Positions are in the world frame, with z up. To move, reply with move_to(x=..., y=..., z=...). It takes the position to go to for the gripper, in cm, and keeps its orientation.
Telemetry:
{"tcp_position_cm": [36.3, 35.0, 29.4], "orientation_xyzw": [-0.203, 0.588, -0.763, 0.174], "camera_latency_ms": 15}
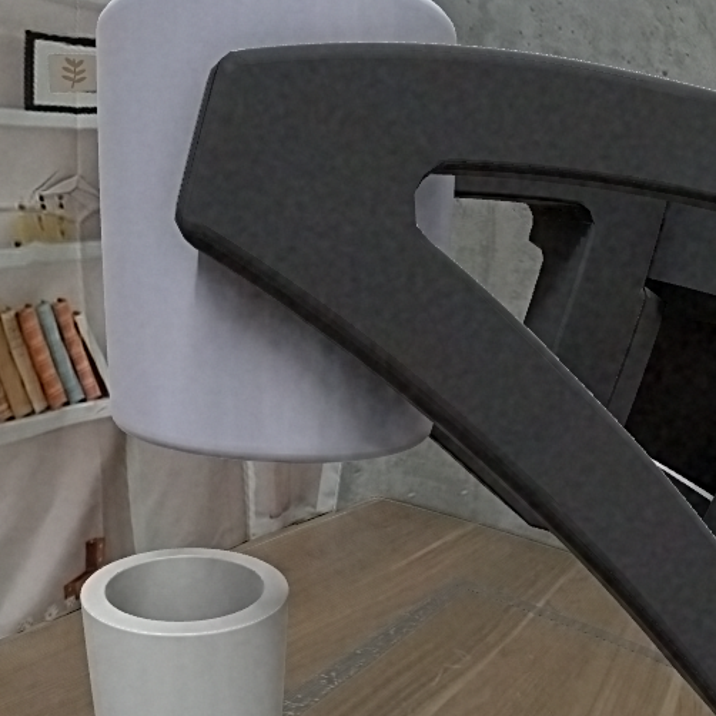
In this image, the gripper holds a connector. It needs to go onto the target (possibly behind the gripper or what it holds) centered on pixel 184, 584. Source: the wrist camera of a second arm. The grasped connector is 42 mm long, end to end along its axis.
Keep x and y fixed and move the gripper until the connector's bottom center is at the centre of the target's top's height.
move_to(x=36.3, y=35.0, z=27.2)
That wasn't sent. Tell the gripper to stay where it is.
move_to(x=36.3, y=35.0, z=29.4)
